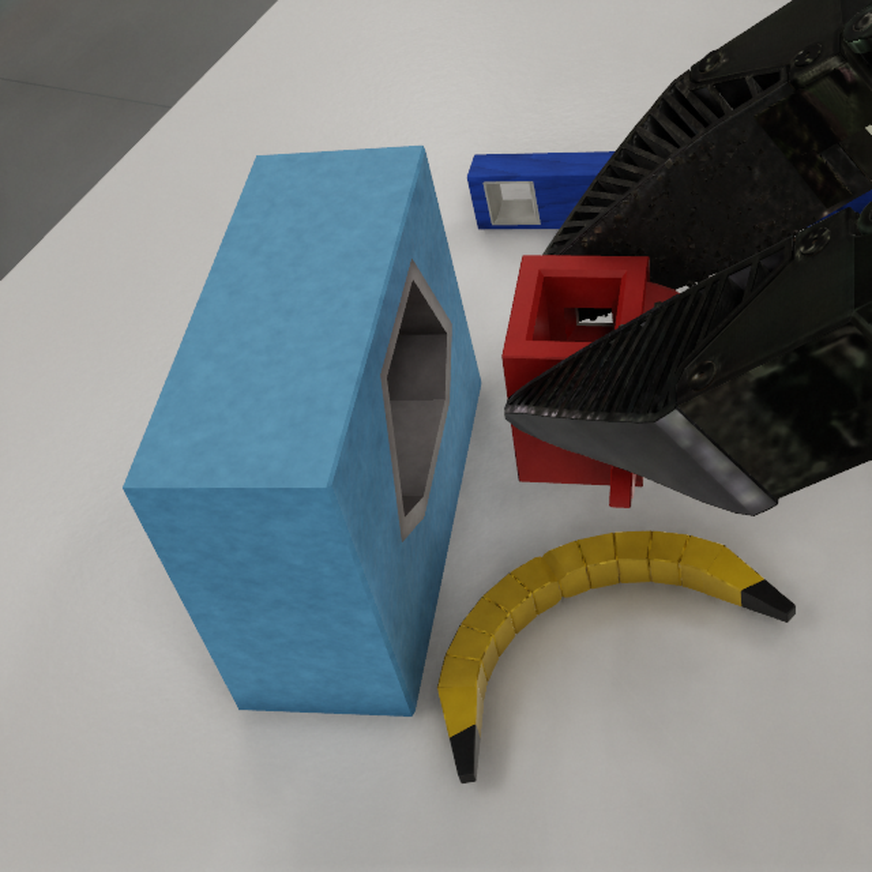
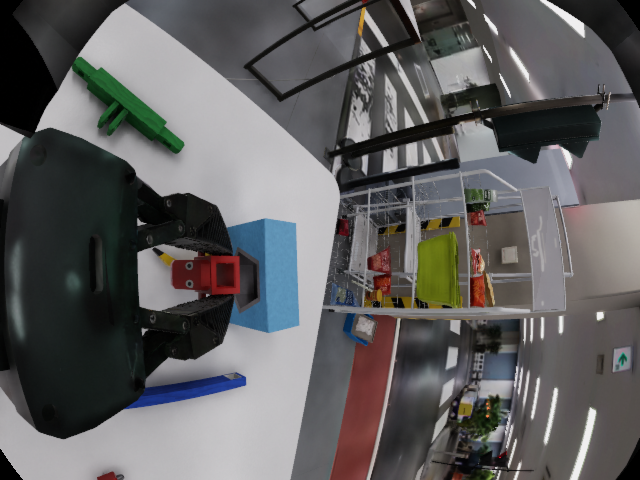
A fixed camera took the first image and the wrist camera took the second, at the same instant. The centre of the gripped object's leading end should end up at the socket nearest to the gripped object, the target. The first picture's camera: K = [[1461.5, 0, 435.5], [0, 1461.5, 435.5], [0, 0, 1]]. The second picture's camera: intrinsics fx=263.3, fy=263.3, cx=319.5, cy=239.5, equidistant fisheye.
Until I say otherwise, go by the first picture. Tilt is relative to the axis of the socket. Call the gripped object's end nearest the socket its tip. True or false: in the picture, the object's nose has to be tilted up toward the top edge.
False

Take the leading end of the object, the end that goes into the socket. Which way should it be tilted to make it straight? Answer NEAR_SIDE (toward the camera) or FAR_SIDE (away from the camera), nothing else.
FAR_SIDE

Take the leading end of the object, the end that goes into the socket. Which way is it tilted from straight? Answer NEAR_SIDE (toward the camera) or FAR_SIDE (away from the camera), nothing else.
NEAR_SIDE

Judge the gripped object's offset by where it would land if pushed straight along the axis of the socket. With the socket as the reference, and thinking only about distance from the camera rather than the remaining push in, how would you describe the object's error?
Closer to the camera than the target

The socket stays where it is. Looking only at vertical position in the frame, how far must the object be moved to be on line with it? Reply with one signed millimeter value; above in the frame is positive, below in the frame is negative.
-3 mm

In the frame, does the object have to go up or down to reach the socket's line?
It has to go down in the frame.
